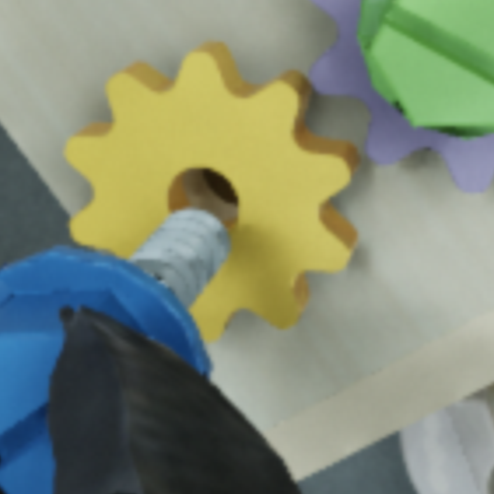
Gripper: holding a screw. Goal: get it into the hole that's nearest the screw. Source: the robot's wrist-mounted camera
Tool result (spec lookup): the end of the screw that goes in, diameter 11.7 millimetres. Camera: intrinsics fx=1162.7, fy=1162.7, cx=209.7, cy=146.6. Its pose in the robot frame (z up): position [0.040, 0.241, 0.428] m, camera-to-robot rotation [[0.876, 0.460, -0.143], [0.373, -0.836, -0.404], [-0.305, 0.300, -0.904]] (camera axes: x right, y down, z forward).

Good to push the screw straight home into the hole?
Not yet. Shift the screw 5.3 mm left and 0.6 mm down in the image. Then slide it straight in.
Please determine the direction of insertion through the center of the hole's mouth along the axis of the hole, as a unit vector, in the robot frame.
[0.00, 0.00, -1.00]
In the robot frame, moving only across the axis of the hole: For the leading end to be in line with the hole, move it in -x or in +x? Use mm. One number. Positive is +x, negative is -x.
-4.6
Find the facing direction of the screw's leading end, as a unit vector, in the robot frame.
[0.00, 0.01, -1.00]
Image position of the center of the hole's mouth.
(202, 203)
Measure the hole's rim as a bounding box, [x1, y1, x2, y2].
[166, 167, 238, 238]
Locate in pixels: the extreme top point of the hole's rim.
(202, 167)
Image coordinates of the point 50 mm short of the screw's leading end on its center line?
(73, 392)
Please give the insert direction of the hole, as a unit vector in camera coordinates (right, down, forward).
[0.31, -0.30, 0.90]
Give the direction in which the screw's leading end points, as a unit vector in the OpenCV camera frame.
[0.31, -0.31, 0.90]
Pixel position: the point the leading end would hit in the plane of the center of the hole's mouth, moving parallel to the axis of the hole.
(231, 203)
